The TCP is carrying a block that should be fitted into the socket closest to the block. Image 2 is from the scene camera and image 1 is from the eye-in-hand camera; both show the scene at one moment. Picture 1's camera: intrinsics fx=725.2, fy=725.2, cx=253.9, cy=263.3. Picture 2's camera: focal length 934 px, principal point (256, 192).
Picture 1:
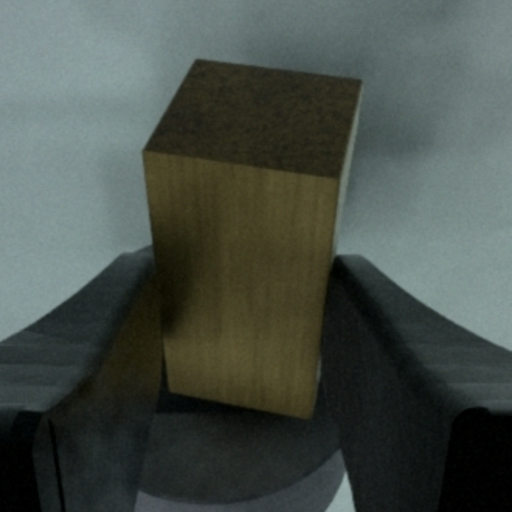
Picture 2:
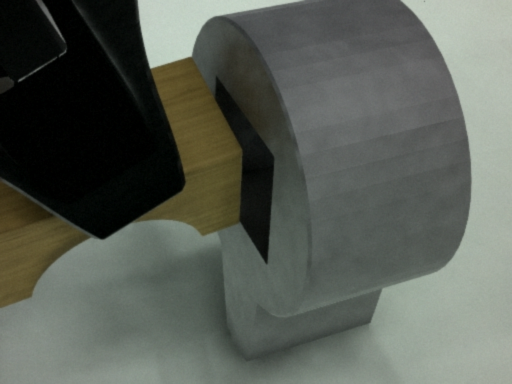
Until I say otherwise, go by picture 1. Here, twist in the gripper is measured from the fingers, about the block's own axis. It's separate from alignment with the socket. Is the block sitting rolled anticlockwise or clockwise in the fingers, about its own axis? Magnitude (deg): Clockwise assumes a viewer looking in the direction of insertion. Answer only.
14 degrees clockwise
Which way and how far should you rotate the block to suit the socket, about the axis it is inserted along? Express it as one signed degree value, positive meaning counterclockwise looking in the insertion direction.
+14°
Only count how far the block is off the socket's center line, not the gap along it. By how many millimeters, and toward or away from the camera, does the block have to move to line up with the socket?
2.6 mm away from the camera.
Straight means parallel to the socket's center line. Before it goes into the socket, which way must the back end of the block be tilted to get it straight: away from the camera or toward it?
The back end must be tilted 6° toward the camera.
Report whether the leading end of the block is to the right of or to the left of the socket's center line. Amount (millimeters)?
8.5 mm right
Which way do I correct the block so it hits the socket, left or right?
left
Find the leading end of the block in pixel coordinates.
(254, 352)
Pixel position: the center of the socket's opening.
(213, 348)
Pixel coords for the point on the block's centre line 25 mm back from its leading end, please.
(256, 267)
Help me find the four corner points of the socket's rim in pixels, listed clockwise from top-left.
(144, 292), (284, 291), (292, 412), (133, 413)
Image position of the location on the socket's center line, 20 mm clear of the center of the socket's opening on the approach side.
(211, 292)
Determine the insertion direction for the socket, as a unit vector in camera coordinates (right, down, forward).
[-0.02, 0.63, 0.77]
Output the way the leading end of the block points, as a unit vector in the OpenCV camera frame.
[-0.01, 0.72, 0.70]
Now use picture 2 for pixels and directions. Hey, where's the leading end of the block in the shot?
(216, 141)
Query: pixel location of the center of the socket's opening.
(241, 169)
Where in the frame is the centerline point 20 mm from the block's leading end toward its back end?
(131, 168)
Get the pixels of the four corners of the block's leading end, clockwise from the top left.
(190, 54), (243, 152), (240, 224), (193, 132)
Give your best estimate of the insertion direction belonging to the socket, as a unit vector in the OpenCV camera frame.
[0.92, -0.23, 0.33]
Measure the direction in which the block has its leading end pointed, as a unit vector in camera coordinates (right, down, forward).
[0.91, -0.32, 0.26]
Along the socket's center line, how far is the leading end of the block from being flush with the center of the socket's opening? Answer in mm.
2.7 mm
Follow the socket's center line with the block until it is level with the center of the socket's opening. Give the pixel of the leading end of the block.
(227, 138)
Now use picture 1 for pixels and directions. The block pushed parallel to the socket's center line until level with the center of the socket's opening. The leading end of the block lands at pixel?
(253, 358)
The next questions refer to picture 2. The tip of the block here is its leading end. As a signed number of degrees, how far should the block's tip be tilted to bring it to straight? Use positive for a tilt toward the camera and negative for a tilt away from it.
-4°
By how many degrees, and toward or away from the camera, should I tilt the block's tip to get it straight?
4 degrees, away from the camera.
